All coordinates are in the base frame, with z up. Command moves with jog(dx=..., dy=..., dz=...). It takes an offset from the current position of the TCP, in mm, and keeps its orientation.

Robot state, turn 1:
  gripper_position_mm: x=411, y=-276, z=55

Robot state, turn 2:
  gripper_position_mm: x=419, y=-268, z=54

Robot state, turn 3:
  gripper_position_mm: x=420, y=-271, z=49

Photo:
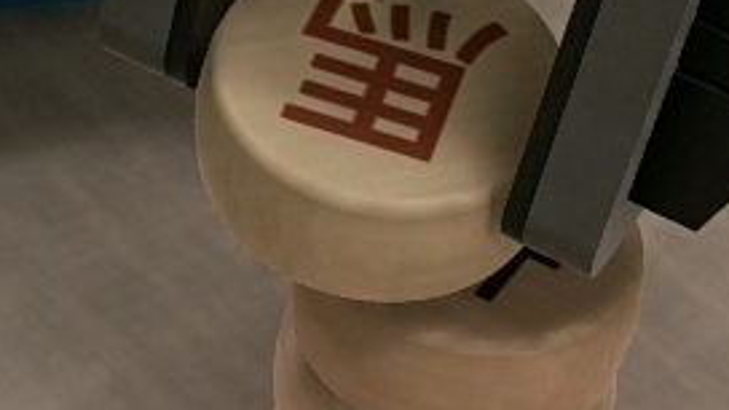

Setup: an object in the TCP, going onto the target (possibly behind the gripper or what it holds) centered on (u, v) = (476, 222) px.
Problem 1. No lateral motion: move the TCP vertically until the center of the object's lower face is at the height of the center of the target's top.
jog(dx=0, dy=0, dz=-5)

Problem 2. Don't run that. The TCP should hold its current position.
jog(dx=0, dy=0, dz=0)
